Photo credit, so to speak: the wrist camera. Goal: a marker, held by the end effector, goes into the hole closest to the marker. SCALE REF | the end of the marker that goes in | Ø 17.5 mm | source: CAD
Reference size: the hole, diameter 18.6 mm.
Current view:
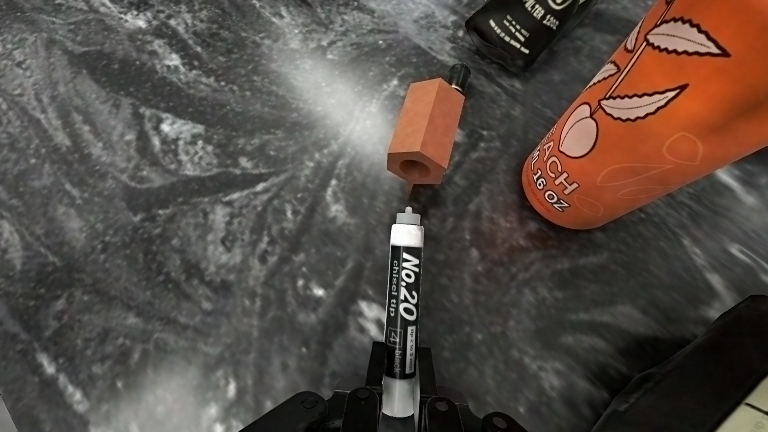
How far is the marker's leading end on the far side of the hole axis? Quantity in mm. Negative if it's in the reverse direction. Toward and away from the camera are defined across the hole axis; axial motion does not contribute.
-0.3

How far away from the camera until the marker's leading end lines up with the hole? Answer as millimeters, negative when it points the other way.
0.3
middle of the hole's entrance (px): [414, 169]
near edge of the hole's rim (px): [417, 160]

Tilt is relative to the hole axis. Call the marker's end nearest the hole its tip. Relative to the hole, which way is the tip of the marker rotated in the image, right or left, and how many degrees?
Left, 13 degrees

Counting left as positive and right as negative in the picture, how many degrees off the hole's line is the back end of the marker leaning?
-13°
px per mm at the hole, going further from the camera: 0.9
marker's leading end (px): [408, 206]
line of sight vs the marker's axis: 82°
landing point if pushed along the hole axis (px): [419, 170]

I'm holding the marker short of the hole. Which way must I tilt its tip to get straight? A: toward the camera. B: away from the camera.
B

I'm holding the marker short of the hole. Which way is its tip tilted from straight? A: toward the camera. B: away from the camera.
A
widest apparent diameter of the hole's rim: 33 px
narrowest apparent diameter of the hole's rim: 17 px
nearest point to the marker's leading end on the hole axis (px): [404, 205]
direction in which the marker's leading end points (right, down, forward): [0.07, -0.99, 0.10]
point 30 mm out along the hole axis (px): [400, 217]
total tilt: 19°
